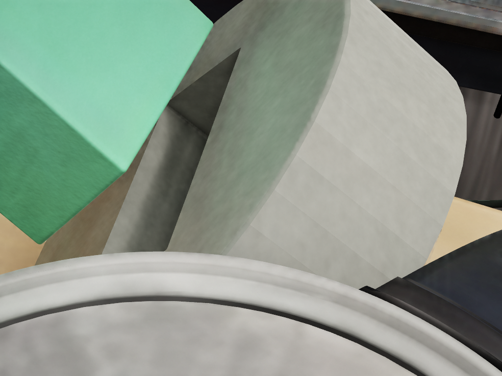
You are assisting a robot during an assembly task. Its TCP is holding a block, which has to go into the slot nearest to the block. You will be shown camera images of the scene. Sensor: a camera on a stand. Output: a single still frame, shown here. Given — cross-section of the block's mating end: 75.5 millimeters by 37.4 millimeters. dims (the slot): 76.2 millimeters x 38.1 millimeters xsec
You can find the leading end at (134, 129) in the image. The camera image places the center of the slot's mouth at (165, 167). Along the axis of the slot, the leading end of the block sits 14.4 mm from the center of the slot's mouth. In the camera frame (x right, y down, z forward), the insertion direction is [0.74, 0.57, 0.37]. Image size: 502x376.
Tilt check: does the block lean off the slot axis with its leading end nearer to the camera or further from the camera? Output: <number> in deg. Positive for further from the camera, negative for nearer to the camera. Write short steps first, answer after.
If it were straight, the block would be seen about 75° from end-on
It's seen about 82° from end-on
Its back end leans 82 - 75 = 7° further from the camera, so its leading end points nearer to the camera
=> -7
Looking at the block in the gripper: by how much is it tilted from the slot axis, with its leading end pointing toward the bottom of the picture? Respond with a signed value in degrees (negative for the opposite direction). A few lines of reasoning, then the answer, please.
Leading end at (134, 129)
30 mm back along its center line: (48, 52)
If it were straight, that would be at (43, 60)
The difference has a component of 9.7 px toward the top of the picture
At about 3.88 px/mm, that's 9.7 / 3.88 = 2.5 mm
Its back end leans asin(2.5 / 30) = 5° that way, so its leading end points toward the bottom of the picture
=> 5
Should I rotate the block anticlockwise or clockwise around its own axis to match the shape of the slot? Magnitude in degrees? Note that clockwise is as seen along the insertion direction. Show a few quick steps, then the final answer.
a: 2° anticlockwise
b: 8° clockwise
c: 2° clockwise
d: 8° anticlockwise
Across its leading end, its midline runs from (94, 164) to (176, 90)
Matched to the slot, that would run from (98, 159) to (173, 96)
So it's rolled about 8° anticlockwise
=> b
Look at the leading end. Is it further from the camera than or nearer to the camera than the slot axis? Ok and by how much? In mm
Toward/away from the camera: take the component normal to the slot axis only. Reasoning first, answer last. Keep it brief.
Leading end at (134, 129), slot at (165, 167)
Gap along the axis ≈ 14.4 mm
Pushed straight in, it lands at (175, 160)
Its miss has a component of 3.3 px nearer to the camera
Scale that way ≈ 1.11 px/mm
Offset = 3.3 / 1.11 = 3.0 mm
=> 3.0 mm nearer
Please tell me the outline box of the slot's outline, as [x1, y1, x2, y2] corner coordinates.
[82, 45, 242, 300]
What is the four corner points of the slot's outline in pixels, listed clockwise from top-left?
(164, 104), (242, 45), (166, 249), (82, 300)
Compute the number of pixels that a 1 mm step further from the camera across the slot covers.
1.1
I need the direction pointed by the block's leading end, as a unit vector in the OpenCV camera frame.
[0.72, 0.65, 0.25]
